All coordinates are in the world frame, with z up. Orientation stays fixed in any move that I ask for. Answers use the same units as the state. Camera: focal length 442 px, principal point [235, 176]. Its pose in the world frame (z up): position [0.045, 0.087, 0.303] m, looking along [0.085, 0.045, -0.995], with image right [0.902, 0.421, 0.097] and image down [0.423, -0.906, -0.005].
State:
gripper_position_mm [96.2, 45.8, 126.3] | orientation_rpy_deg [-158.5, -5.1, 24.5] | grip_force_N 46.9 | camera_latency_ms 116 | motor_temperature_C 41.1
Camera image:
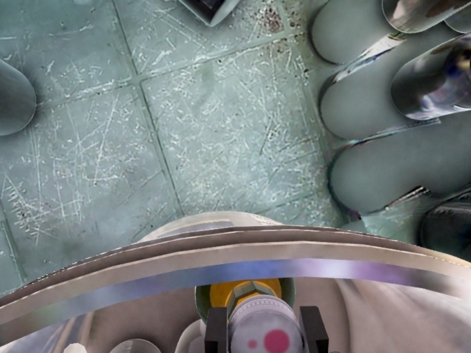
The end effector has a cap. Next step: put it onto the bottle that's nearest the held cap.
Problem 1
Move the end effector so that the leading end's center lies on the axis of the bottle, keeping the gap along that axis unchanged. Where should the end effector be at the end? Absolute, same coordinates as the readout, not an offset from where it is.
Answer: [92.0, 48.5, 126.3]
